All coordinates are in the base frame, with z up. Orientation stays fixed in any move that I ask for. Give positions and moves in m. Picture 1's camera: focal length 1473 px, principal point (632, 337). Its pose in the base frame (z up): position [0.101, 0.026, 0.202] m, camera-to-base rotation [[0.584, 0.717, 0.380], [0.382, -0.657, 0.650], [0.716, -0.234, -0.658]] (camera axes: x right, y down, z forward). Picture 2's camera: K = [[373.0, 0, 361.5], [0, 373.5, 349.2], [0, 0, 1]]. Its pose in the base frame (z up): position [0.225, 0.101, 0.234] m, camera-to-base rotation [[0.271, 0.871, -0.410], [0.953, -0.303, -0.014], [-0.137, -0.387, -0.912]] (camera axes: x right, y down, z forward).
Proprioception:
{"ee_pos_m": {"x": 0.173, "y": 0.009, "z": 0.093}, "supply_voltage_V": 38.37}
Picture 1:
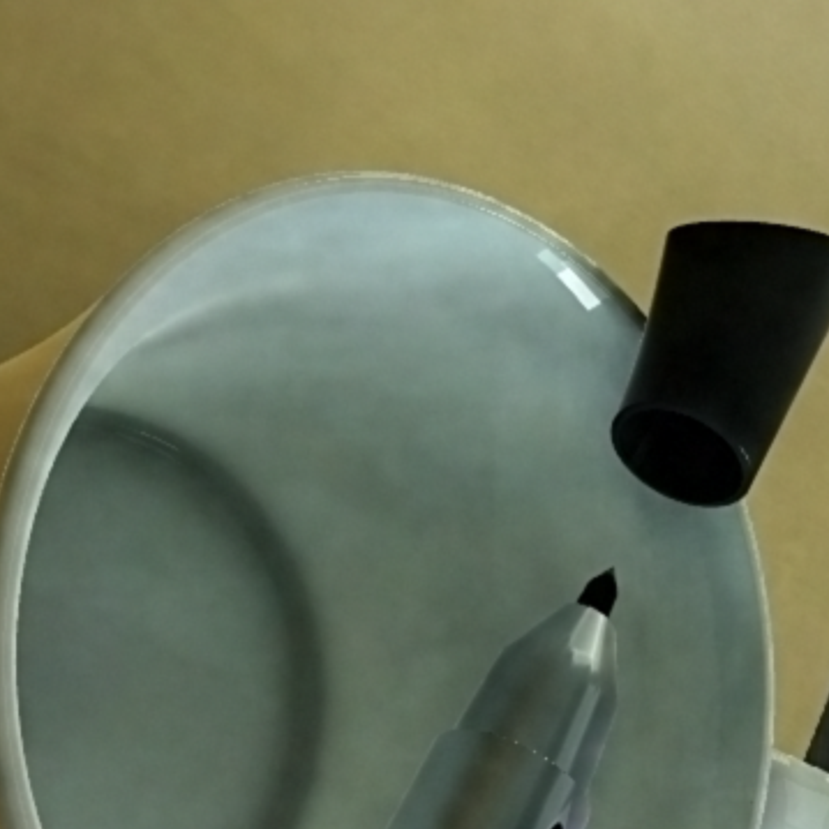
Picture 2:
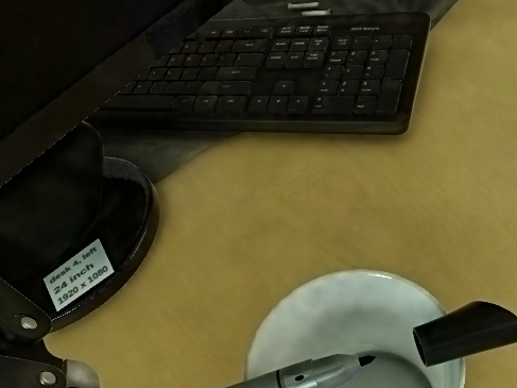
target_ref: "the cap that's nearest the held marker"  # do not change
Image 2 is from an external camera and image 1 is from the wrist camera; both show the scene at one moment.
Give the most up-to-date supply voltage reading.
38.37 V
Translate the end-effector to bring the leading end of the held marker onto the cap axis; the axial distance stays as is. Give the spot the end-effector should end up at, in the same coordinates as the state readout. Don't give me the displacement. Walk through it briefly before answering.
Now at {"x": 0.173, "y": 0.009, "z": 0.093}
Move by {"x": 0.002, "y": 0.000, "z": -0.001}
x: 0.173 + 0.002 = 0.175
y: 0.009 + 0.000 = 0.009
z: 0.093 - 0.001 = 0.092
Final answer: {"x": 0.175, "y": 0.009, "z": 0.092}
